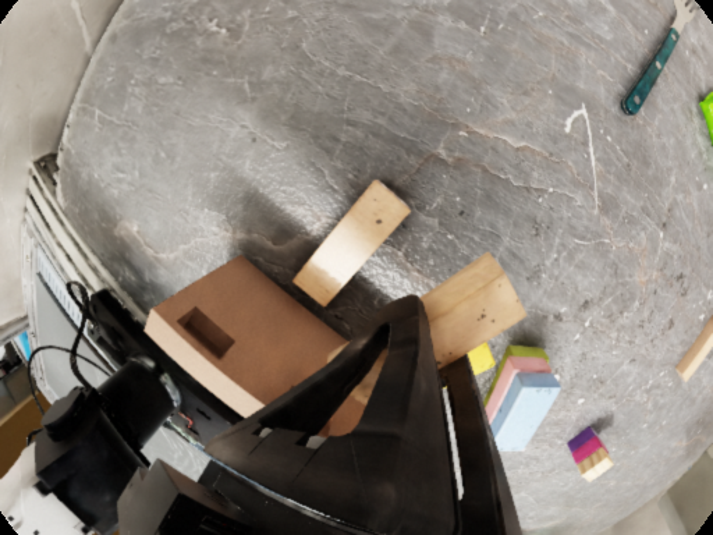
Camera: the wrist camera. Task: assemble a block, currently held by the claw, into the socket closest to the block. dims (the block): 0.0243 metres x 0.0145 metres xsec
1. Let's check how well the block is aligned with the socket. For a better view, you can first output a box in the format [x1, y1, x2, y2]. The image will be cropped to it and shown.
[190, 120, 510, 440]
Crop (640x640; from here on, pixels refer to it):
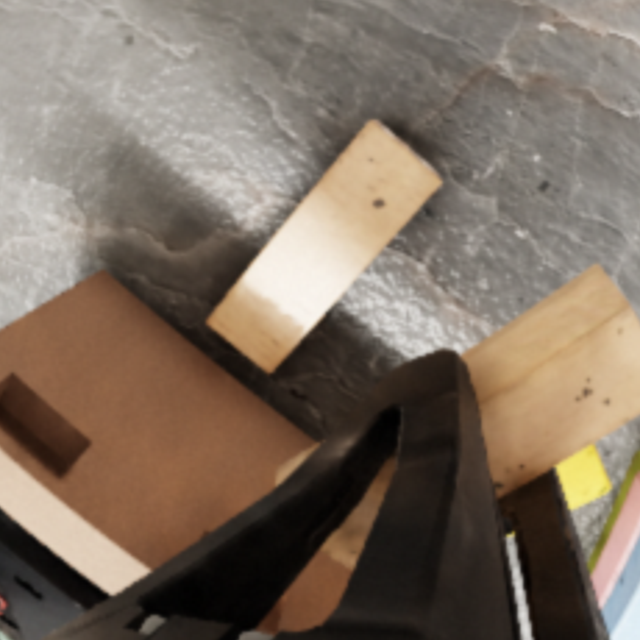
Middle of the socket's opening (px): (239, 581)

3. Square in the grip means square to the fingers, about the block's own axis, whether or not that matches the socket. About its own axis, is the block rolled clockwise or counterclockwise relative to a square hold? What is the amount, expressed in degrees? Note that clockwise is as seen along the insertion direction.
Counterclockwise, 7.5 degrees
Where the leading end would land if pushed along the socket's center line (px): (243, 579)

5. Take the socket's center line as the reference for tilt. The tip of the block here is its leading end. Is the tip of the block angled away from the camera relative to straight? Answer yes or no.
no
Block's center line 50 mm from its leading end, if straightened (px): (487, 362)

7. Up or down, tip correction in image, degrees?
Down 11.6°
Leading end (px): (314, 520)

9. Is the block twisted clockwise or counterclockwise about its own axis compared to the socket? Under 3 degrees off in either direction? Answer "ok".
Counterclockwise

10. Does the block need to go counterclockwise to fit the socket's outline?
No
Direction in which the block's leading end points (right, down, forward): [-0.77, 0.56, 0.32]
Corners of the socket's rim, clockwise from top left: (204, 529), (289, 587), (275, 634), (182, 574)
